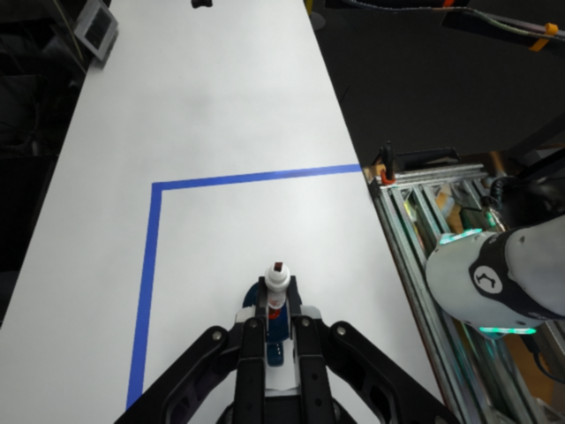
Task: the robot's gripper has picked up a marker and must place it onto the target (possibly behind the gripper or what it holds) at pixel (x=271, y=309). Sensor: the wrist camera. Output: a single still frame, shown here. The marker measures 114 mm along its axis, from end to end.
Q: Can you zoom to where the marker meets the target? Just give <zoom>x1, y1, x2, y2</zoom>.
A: <zoom>230, 250, 330, 350</zoom>
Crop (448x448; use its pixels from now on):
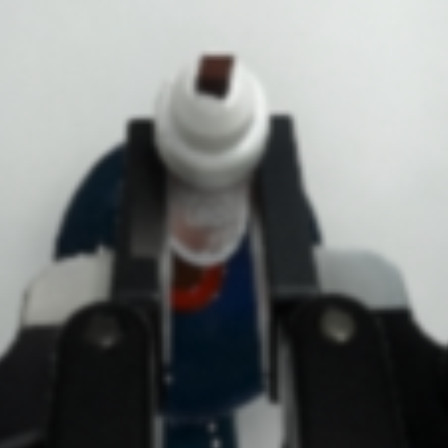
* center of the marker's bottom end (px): (205, 222)
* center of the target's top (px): (183, 267)
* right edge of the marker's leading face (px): (244, 222)
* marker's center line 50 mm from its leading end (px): (208, 174)
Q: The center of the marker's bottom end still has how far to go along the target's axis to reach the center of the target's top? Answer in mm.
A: Hard to tell when looking along the axis: roughly 0 to 15 mm. A look from the side would help.
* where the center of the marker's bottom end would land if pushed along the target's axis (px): (205, 223)
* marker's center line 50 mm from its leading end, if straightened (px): (206, 212)
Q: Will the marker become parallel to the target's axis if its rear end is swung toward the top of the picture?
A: no
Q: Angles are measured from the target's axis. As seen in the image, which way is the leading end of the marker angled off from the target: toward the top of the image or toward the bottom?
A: bottom
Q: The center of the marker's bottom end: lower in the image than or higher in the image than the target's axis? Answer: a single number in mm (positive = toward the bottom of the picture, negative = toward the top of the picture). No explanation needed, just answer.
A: -9.3
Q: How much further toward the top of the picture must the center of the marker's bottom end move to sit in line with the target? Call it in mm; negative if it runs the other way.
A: -9.3
